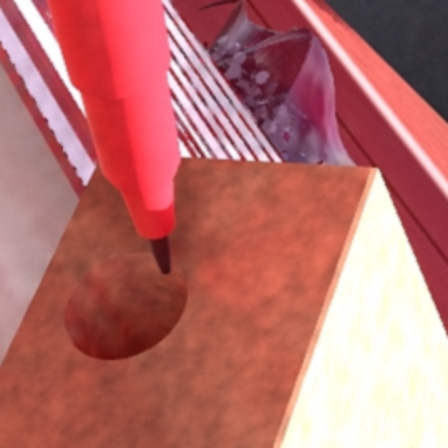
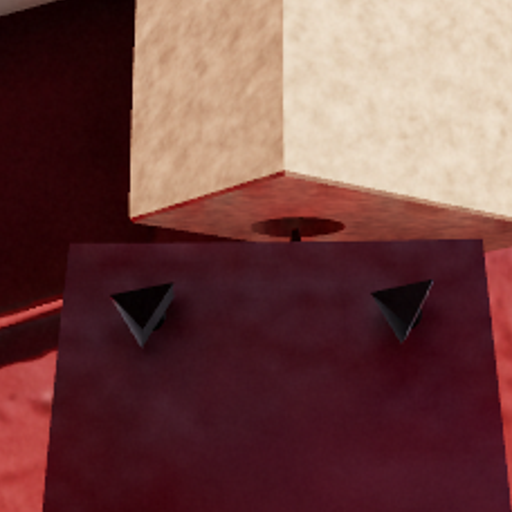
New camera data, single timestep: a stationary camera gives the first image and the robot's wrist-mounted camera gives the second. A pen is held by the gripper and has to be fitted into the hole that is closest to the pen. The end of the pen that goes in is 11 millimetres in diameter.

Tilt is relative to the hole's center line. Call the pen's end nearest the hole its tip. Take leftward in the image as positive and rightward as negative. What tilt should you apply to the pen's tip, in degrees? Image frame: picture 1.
-12.0°
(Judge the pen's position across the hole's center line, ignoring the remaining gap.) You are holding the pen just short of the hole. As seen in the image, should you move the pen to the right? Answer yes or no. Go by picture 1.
No
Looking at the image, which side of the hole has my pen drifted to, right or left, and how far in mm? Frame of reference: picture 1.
Right, 6.0 mm
